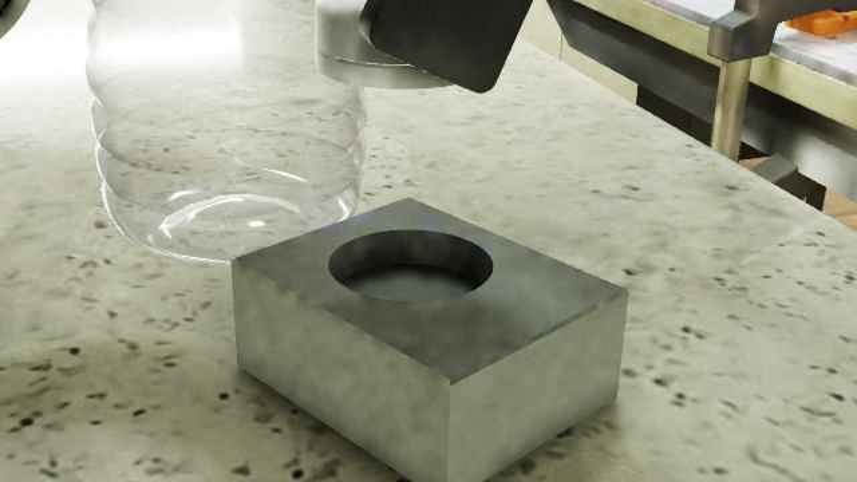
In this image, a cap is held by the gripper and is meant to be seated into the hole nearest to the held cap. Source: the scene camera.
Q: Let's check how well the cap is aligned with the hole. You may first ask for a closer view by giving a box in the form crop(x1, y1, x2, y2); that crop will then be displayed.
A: crop(290, 40, 650, 400)
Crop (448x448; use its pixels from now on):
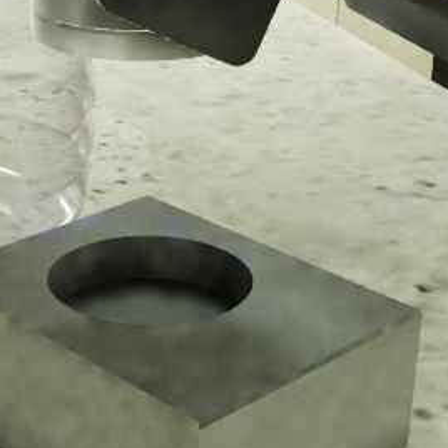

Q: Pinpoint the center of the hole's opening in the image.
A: x=150, y=277

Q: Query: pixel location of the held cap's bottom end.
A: x=141, y=34

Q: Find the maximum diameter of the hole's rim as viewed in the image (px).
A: 205

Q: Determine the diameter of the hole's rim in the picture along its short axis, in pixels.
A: 89

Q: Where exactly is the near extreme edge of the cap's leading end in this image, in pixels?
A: x=140, y=67

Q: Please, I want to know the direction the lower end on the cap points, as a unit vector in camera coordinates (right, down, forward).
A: [-0.02, 0.91, 0.42]

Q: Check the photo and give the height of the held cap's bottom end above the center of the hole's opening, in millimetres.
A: 36

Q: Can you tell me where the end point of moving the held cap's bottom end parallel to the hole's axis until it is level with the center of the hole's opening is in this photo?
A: x=137, y=281

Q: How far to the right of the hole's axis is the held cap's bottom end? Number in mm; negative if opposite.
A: -2

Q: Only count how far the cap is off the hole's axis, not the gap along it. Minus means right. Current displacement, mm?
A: 2 mm

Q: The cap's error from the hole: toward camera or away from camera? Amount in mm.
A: Toward camera, 1 mm.

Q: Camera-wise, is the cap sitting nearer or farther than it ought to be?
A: nearer

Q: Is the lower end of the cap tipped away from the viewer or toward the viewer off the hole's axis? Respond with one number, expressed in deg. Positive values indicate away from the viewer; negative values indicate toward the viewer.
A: -0.1
